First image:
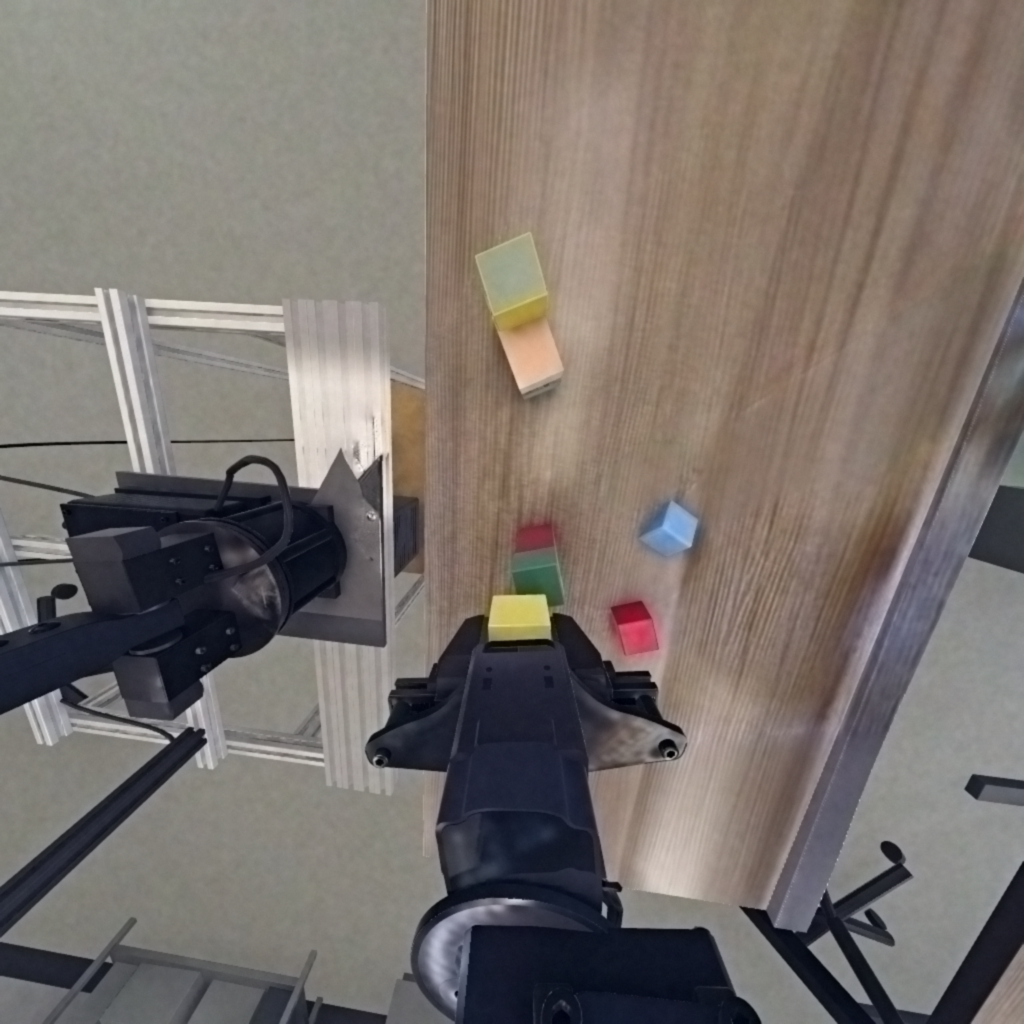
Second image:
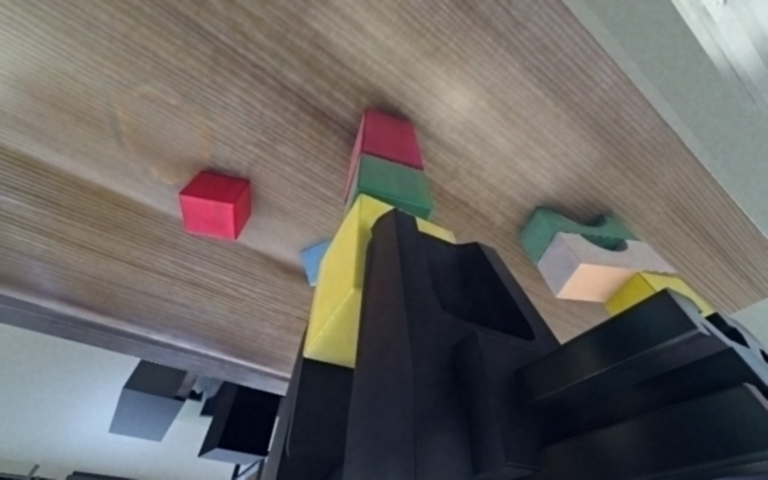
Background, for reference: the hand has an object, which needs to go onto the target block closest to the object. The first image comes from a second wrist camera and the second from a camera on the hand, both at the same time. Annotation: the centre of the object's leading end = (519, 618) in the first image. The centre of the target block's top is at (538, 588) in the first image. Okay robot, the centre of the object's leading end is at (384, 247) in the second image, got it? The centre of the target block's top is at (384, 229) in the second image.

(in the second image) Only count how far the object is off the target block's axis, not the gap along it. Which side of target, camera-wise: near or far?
Near.
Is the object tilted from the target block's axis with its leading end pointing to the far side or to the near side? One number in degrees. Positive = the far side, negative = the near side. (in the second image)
-4
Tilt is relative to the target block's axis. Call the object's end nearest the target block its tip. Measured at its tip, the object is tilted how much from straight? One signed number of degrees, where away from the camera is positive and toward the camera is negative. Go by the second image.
-4°
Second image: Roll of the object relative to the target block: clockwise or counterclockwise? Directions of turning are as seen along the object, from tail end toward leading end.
Clockwise
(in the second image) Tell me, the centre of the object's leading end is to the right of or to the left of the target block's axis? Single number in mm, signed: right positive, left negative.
-0.3
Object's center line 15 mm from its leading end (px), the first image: (520, 634)
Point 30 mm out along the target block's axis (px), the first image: (537, 615)
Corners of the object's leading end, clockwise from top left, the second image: (360, 191), (453, 231), (401, 288), (320, 261)
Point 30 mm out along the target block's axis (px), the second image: (386, 289)
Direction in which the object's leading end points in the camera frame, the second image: [-0.01, -0.68, 0.73]
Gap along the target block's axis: 23.9 mm
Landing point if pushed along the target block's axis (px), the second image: (383, 203)
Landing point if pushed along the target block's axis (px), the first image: (522, 597)
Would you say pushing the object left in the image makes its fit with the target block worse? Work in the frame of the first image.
Yes
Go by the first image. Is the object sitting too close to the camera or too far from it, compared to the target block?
Too far
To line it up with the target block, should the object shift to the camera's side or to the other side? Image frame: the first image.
the camera's side
